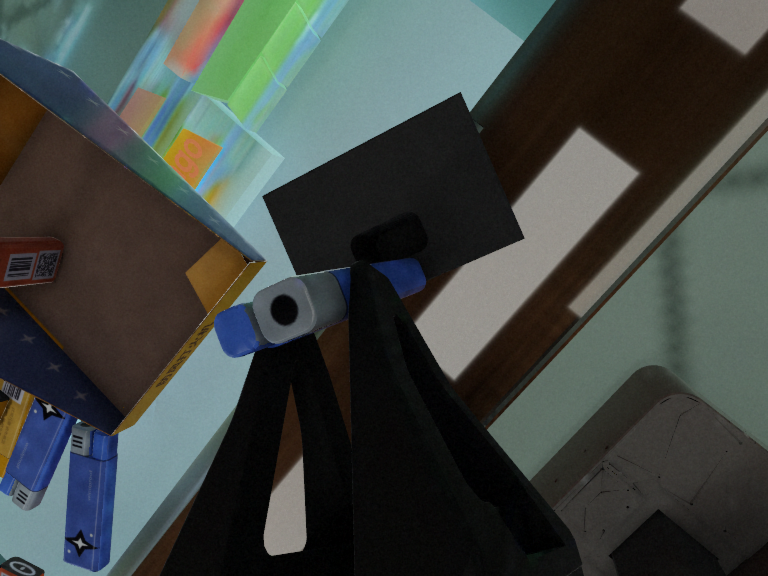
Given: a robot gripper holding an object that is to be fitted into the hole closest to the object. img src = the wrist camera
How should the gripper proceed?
Tilt the object's back end 5.4° to the right, pivoting on its leading end. Shift the object 3.7 mm to the left and 14.0 mm toward the top of the picture. Then guide it straight in.

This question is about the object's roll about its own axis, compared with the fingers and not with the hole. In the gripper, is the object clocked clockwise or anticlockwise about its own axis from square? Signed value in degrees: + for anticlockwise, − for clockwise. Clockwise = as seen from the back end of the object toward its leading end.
-0.9

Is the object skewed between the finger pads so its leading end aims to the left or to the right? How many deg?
right, 0.1°
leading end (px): (391, 284)
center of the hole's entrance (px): (388, 242)
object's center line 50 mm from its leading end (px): (328, 301)
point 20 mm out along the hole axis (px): (373, 244)
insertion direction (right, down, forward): [0.25, -0.10, 0.96]
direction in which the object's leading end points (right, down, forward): [0.33, -0.10, 0.94]

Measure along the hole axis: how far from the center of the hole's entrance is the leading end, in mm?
Hard to tell when looking along the axis: probably 4 to 25 mm. A look from the side would settle it.
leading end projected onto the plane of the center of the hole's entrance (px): (398, 281)
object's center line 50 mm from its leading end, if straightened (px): (345, 303)
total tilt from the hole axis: 5.4°
